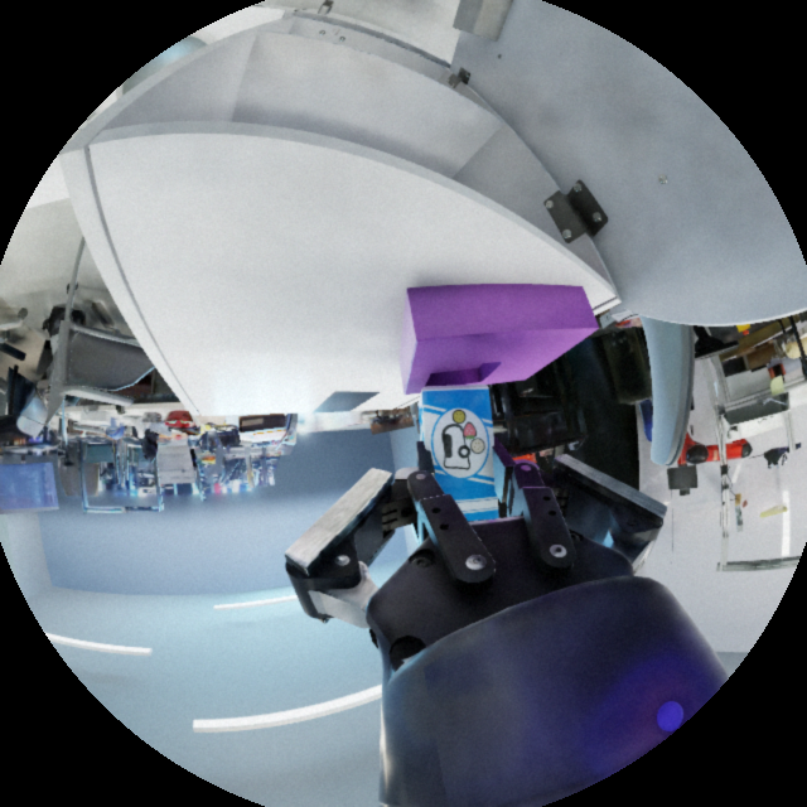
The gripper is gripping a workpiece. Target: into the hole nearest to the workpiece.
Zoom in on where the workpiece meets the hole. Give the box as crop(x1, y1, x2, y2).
crop(310, 320, 560, 570)
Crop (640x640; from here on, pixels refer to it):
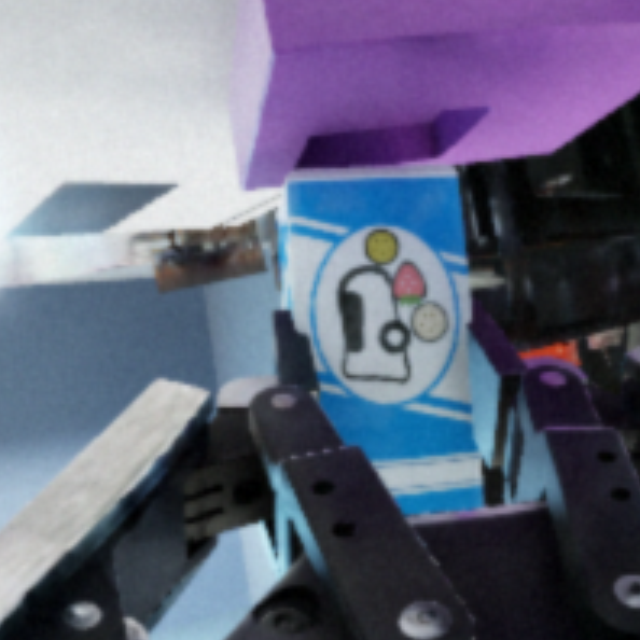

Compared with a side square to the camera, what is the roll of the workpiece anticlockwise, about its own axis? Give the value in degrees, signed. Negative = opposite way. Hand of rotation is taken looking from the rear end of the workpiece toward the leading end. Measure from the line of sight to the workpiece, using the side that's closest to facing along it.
-10.7

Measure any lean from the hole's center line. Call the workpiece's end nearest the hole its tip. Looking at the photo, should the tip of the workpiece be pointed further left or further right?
It should be pointed further left.

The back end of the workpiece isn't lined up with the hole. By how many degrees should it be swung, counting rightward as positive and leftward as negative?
+5.2°

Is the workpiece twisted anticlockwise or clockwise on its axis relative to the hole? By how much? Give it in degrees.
2.3° anticlockwise

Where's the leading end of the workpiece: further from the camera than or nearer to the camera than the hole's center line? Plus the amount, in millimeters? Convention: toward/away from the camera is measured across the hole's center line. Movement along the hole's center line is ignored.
Hard to tell from this view: somewhere between 7 mm nearer and 6 mm further. I'd look again from closer, or from another side.

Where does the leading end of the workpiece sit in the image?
(359, 186)

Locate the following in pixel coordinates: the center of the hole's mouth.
(386, 143)

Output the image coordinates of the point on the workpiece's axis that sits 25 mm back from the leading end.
(368, 289)

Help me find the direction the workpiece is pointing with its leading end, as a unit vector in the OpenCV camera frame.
[-0.05, -0.98, 0.20]

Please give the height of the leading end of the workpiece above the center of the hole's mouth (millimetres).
9

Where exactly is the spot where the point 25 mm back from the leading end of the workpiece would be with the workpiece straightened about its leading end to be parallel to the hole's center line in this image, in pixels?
(377, 288)

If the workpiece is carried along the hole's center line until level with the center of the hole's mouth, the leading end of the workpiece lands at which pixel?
(353, 152)
